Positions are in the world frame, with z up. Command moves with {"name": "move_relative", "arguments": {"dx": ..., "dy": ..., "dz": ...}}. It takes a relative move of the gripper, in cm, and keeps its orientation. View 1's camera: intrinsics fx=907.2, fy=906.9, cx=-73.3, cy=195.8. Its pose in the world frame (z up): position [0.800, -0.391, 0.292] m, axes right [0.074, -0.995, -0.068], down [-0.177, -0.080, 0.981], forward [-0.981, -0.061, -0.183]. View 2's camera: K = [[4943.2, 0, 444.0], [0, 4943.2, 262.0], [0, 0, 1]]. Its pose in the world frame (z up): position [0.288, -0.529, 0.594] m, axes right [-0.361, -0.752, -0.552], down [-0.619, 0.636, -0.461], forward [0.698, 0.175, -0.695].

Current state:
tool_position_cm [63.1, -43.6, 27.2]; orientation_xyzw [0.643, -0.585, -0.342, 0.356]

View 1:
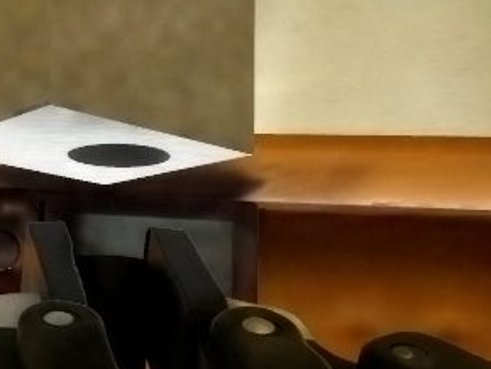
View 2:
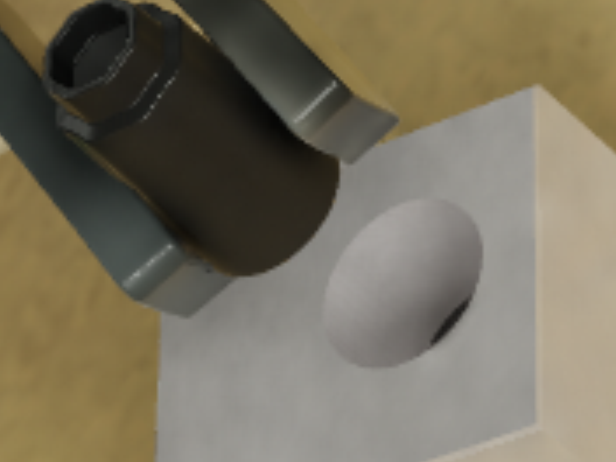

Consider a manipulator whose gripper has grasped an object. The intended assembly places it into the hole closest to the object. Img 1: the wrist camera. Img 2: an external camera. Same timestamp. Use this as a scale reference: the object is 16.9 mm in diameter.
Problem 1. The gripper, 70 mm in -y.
{"name": "move_relative", "arguments": {"dx": 0.0, "dy": -7.0, "dz": 0.0}}
